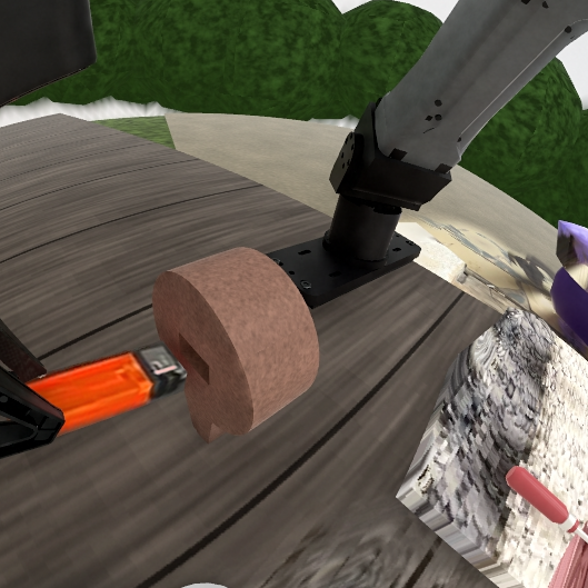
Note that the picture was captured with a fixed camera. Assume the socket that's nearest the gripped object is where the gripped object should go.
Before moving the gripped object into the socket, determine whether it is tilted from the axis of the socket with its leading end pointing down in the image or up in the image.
down

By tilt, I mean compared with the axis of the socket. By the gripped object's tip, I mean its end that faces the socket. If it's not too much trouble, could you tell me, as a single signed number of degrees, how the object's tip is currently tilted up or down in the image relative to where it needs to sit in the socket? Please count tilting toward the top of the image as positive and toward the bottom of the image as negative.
-9°

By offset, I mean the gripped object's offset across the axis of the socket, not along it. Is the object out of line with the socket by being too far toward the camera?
No

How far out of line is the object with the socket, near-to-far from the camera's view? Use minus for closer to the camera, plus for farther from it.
+15.9 mm

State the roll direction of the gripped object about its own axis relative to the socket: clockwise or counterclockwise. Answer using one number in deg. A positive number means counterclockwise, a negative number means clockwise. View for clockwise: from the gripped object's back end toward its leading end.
-1

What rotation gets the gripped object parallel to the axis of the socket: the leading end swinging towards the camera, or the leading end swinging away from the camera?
towards

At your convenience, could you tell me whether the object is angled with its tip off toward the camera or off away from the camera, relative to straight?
Away

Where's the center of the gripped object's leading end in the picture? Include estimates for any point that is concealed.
x=172, y=365

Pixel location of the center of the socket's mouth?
x=193, y=358

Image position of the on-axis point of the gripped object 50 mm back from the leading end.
x=69, y=398

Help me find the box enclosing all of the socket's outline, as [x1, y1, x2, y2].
[178, 331, 209, 385]

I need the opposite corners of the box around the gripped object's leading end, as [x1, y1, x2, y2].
[160, 340, 187, 391]

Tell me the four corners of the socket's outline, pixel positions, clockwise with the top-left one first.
x=178, y=331, x=209, y=366, x=209, y=385, x=180, y=352

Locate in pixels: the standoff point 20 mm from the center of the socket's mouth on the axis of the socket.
x=152, y=380

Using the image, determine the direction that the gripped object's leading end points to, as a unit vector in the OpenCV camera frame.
[0.63, -0.20, 0.75]

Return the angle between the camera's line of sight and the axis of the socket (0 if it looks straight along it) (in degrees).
70°

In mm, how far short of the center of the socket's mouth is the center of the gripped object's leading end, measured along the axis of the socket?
5.0 mm

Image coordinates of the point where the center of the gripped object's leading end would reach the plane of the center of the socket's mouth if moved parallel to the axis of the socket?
x=181, y=360

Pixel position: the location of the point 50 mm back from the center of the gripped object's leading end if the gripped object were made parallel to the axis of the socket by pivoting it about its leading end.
x=75, y=416
